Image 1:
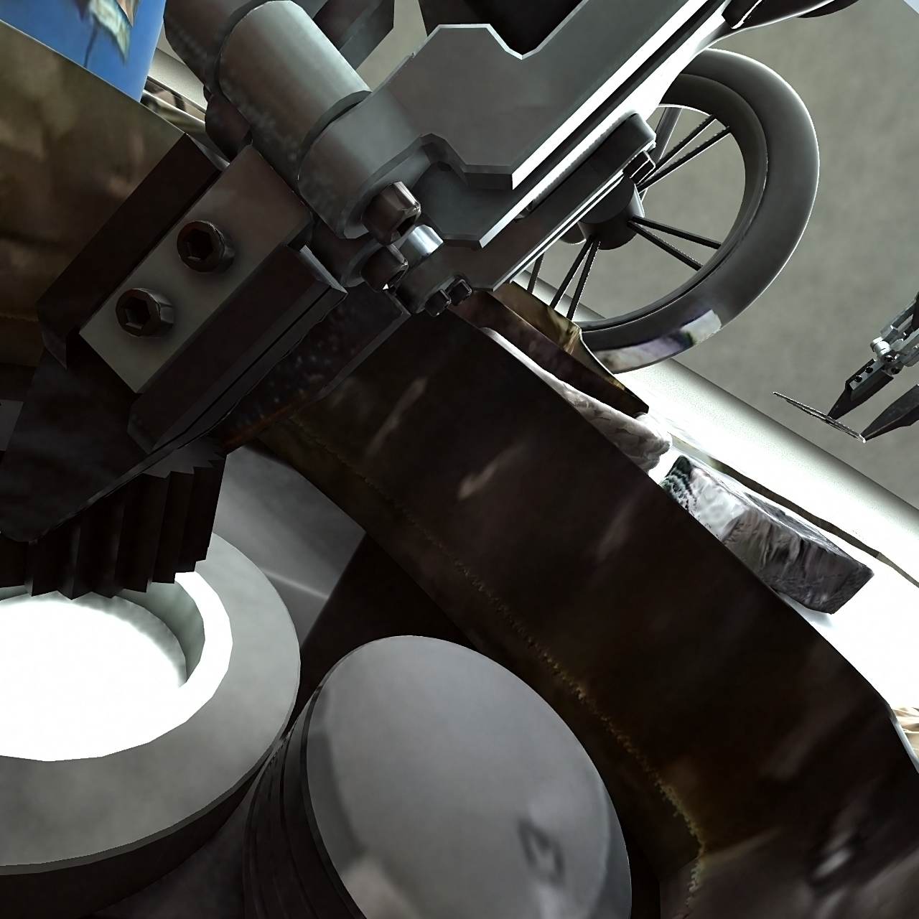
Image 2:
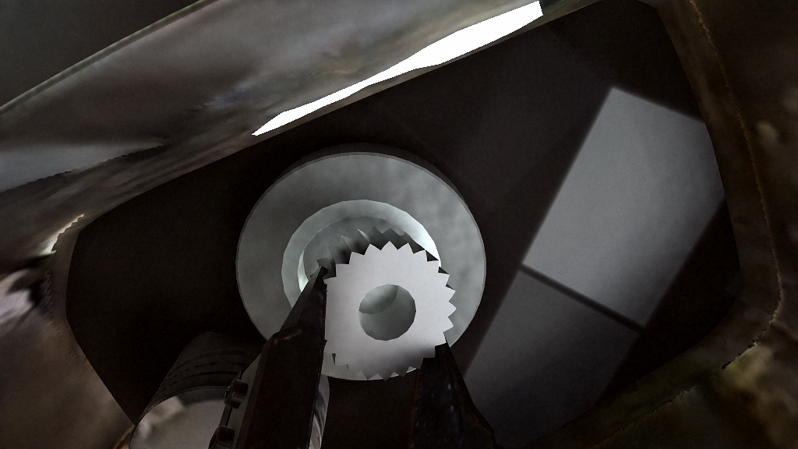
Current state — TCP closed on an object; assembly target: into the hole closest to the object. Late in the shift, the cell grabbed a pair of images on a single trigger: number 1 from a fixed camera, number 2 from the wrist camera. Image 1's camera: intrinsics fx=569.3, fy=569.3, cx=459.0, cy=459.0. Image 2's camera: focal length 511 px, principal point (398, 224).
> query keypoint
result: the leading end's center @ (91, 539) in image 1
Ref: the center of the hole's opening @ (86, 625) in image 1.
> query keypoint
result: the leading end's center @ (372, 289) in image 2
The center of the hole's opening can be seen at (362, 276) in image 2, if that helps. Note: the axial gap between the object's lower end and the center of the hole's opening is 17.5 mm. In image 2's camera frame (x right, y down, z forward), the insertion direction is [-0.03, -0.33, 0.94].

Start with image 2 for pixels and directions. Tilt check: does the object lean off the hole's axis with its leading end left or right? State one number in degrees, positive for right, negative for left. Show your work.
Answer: Leading end at (372, 289)
20 mm back along its center line: (387, 312)
If it were straight, that would be at (371, 322)
The difference has a component of 14.8 px right
At about 3.72 px/mm, that's 14.8 / 3.72 = 4.0 mm
Its back end leans asin(4.0 / 20) = 12° that way, so its leading end points left
Answer: -12

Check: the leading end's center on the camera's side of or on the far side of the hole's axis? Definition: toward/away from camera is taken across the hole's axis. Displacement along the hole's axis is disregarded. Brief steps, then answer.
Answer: Image 2: leading end at (372, 289), hole at (362, 276)
Image 1: leading end at (91, 539), hole at (86, 625)
Let g be the gap along the axis, d the offset away from image 2's camera, and s the offset to the right in image 2
s ≈ 3.7 mm
In image 2 it looks 3.8 mm out along the axis: 0.43 g + 0.9 d - 0.02 s = 3.8
In image 1 it looks 14.5 mm out along the axis: 0.68 g + 0.03 d + 0.73 s = 14.5
Solving: g = 17.5 mm, d = -4.1 mm
Answer: camera's side

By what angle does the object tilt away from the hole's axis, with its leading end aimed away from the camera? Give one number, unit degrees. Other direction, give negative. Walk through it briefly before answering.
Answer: Leading end at (372, 289)
20 mm back along its center line: (387, 312)
If it were straight, that would be at (371, 322)
The difference has a component of 10.5 px towards the camera
At about 3.29 px/mm, that's 10.5 / 3.29 = 3.2 mm
Its back end leans asin(3.2 / 20) = 9° that way, so its leading end points away from the camera
Answer: 9
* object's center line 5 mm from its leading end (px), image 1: (95, 514)
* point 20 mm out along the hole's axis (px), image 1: (116, 546)
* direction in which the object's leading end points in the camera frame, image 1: [-0.28, 0.92, 0.25]
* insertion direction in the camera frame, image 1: [-0.49, 0.80, 0.35]
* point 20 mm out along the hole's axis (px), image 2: (359, 304)
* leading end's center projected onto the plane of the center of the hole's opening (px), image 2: (373, 266)
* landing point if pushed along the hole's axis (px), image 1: (67, 607)
